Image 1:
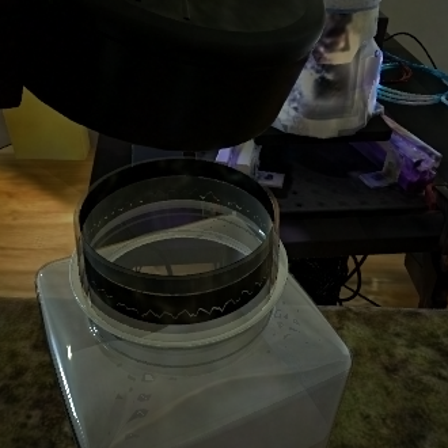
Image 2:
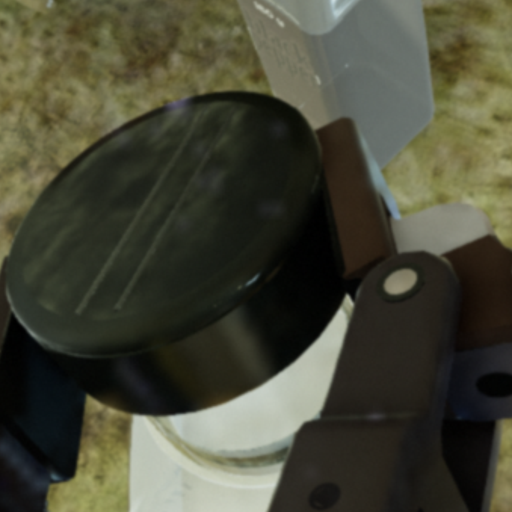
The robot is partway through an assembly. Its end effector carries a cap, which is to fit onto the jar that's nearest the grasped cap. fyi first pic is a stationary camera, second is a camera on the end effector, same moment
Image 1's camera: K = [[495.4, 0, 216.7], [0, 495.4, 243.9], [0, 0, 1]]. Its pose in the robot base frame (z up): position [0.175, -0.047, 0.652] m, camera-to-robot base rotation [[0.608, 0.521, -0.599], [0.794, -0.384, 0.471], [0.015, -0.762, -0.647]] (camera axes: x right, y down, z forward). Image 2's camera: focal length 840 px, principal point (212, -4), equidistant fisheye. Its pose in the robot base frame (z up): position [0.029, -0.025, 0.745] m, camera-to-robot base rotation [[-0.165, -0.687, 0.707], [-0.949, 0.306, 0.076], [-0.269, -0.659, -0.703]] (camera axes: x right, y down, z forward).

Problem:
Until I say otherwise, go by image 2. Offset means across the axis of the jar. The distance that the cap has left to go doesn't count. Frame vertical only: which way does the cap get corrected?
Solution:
Toward the top

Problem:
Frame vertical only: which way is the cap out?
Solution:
Toward the bottom

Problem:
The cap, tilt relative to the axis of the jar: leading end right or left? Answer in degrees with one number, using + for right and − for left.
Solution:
11

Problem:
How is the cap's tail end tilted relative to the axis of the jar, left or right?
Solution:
left

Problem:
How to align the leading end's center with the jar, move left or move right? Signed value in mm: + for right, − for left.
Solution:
-3.8

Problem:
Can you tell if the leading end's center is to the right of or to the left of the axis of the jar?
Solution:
right

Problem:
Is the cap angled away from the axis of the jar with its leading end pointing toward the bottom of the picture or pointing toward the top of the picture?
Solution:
down

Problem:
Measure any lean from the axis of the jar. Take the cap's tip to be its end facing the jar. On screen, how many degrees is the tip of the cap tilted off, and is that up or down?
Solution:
18°, down
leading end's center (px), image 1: (148, 49)
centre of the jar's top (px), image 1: (177, 208)
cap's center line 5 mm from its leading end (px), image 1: (154, 25)
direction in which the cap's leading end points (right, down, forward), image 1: [-0.32, 0.58, 0.75]
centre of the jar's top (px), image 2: (237, 344)
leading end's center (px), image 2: (204, 280)
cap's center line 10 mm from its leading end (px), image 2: (177, 241)
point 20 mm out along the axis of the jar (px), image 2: (210, 310)
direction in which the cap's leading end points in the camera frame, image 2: [0.43, 0.81, 0.40]
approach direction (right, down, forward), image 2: [0.27, 0.66, 0.70]
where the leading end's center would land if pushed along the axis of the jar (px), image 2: (255, 349)
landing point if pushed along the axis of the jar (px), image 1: (160, 209)

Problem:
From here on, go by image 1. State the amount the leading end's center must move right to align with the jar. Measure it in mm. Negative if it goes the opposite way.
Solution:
4.1

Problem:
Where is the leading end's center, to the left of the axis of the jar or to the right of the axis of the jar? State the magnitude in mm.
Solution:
4.1 mm left
